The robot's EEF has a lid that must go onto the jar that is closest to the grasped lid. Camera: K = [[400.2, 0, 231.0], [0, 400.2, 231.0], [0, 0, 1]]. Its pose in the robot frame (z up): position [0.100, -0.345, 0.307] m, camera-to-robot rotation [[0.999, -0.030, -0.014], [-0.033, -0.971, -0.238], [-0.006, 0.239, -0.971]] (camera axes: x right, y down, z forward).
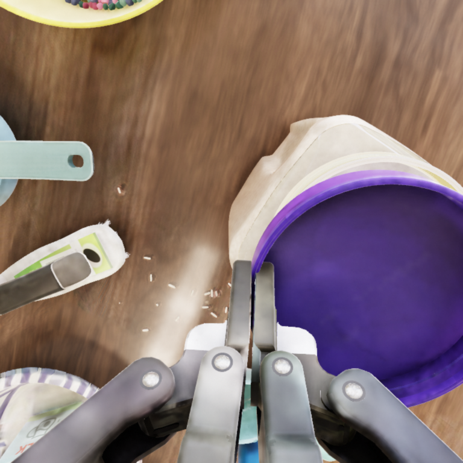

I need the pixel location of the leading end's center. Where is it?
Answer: (366, 285)

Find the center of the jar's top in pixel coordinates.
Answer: (378, 265)

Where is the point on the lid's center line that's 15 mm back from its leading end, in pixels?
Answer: (378, 305)

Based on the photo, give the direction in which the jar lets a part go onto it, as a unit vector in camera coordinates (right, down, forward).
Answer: [0.01, -0.24, 0.97]

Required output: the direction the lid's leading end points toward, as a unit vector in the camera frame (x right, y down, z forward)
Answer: [0.05, -0.34, 0.94]

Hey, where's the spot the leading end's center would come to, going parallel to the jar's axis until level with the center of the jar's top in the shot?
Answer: (360, 278)

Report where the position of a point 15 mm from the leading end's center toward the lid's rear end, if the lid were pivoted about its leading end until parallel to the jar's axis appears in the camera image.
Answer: (380, 301)

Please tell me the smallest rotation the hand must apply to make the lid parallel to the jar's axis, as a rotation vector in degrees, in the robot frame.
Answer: [-6, 2, 0]

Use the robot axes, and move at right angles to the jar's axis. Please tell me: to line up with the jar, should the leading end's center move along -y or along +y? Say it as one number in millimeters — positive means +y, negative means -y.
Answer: 5.3

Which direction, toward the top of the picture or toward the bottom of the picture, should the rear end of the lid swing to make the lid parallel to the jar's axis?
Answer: Up

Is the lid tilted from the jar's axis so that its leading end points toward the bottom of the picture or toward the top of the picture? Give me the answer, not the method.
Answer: Up

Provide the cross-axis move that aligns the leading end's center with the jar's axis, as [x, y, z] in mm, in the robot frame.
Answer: [6.9, 5.3, 0.0]

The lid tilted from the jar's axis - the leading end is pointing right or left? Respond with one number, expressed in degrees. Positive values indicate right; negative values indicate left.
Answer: 2

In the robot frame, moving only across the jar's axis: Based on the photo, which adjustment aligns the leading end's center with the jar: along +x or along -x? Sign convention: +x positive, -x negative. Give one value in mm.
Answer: 6.9

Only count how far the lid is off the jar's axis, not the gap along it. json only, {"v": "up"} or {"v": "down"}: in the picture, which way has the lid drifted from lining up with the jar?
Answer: {"v": "down"}

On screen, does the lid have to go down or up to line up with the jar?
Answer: Up
